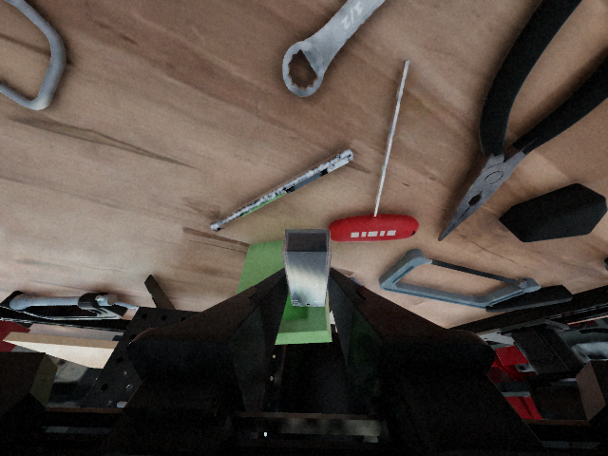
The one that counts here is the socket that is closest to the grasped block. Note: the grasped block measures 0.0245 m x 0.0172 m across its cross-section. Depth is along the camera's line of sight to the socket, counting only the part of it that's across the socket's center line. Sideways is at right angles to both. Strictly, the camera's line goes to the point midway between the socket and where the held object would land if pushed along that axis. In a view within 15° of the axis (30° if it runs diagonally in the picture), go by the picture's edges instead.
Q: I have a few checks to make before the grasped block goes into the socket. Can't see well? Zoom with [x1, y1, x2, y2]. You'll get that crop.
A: [260, 180, 400, 320]
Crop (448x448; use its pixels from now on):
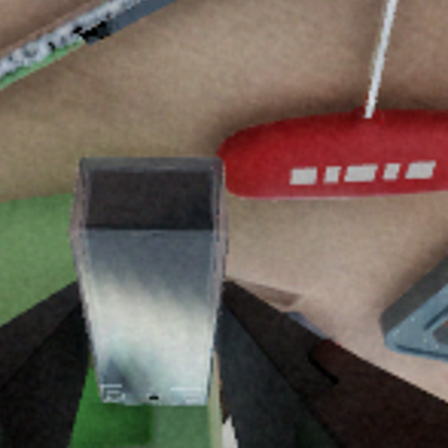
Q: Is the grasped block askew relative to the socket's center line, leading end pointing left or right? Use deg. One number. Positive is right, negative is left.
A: -9.6
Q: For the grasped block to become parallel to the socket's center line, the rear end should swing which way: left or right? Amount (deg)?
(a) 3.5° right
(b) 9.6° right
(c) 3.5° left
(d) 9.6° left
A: d
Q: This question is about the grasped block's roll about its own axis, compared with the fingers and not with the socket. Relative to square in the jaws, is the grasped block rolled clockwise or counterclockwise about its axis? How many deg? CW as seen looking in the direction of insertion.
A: 1.1° clockwise
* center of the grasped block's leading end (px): (154, 369)
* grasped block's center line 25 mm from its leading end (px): (153, 315)
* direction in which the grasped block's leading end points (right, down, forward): [0.03, 0.71, 0.71]
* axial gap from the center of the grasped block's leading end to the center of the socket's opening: 2.6 mm
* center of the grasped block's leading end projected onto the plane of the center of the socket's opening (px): (156, 373)
